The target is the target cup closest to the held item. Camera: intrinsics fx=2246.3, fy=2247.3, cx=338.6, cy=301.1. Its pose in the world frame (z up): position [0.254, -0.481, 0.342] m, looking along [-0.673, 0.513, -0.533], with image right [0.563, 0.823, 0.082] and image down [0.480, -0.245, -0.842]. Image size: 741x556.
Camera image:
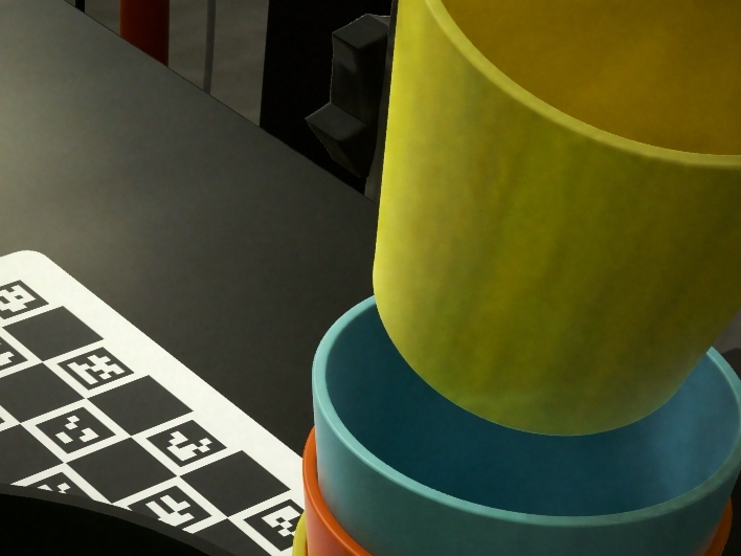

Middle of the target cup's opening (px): [532, 387]
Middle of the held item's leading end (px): [534, 304]
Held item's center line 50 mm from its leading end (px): [612, 107]
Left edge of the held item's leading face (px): [374, 263]
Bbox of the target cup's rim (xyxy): [326, 278, 738, 515]
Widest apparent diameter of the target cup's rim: 417 px
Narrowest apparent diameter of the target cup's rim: 230 px
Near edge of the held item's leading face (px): [506, 432]
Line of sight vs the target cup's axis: 56 deg
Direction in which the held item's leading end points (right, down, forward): [-0.17, 0.61, 0.77]
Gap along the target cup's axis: 15 mm
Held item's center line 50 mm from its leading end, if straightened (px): [574, 43]
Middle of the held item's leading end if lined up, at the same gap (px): [543, 314]
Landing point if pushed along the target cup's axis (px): [523, 377]
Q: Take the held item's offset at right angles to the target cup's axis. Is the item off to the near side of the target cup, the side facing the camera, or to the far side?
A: far
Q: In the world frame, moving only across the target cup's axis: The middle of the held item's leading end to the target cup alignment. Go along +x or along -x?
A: +x
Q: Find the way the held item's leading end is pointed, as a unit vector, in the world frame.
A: [-0.32, 0.10, -0.94]
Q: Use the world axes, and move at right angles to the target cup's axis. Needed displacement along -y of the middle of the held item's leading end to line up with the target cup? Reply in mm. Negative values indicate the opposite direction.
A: 1
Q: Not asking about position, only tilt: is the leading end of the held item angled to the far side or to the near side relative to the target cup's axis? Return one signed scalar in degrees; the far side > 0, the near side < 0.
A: 18
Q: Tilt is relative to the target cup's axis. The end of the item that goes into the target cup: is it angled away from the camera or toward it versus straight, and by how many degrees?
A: Away from the camera, 18°
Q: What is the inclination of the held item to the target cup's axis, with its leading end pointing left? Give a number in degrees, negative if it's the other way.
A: 8
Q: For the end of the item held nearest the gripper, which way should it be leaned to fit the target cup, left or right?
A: left
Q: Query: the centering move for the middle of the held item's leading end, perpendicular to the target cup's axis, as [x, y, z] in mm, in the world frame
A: [3.3, -0.6, 0.0]
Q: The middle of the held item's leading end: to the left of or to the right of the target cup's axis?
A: Left
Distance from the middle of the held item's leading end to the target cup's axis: 3 mm
